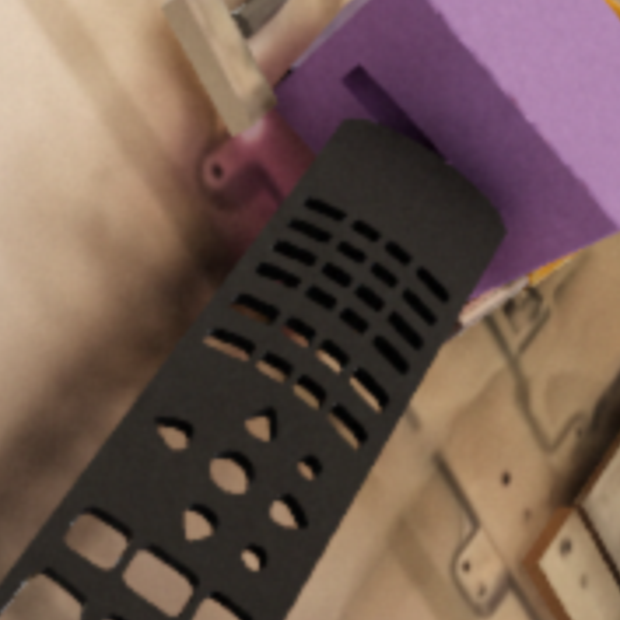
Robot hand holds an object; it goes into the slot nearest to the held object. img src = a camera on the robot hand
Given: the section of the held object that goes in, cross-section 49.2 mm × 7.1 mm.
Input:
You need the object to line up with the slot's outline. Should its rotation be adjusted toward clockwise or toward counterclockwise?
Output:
It should be adjusted toward clockwise.
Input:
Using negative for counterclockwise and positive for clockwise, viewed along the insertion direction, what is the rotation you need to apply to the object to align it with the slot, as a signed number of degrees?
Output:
+14°
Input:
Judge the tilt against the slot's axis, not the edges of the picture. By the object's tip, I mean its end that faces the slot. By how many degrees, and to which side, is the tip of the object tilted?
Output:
3° to the left
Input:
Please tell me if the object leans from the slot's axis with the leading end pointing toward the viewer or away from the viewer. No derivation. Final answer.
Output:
away
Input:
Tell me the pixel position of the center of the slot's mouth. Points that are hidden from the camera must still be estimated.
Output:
(416, 146)
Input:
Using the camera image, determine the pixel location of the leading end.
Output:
(430, 165)
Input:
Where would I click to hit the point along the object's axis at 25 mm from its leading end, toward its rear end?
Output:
(392, 224)
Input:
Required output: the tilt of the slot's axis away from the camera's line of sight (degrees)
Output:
44
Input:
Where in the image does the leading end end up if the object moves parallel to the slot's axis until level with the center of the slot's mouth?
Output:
(436, 157)
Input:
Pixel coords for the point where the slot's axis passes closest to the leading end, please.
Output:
(410, 153)
